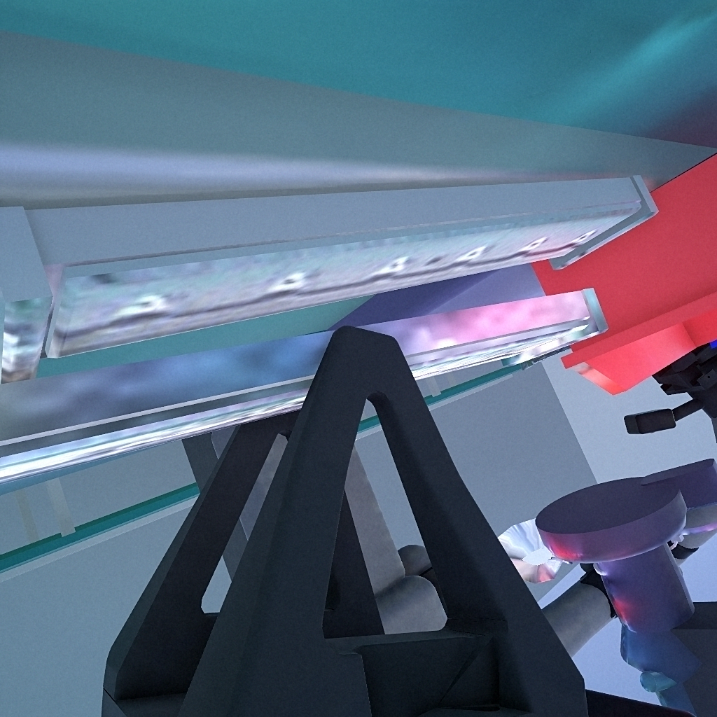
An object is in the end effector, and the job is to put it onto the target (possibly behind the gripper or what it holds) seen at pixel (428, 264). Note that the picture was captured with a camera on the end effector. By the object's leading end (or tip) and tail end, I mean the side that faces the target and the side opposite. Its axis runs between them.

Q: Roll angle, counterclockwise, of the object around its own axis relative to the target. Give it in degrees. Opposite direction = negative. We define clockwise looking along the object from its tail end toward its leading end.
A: 1

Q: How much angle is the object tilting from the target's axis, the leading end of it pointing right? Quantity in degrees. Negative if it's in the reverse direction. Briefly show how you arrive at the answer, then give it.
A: Leading end at (311, 352)
10 mm back along its center line: (323, 391)
If it were straight, that would be at (327, 390)
The difference has a component of 3.6 px left
At about 4.12 px/mm, that's 3.6 / 4.12 = 0.9 mm
Its tail end leans asin(0.9 / 10) = 5° that way, so its leading end points right
Final answer: 5

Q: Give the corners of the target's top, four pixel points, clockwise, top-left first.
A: (66, 283), (644, 208), (562, 257), (46, 363)

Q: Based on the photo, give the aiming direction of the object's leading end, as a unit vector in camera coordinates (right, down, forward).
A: [-0.29, -0.95, 0.14]

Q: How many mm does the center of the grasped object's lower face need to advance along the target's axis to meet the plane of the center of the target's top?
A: 9.7 mm

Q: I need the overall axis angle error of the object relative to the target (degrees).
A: 5 degrees
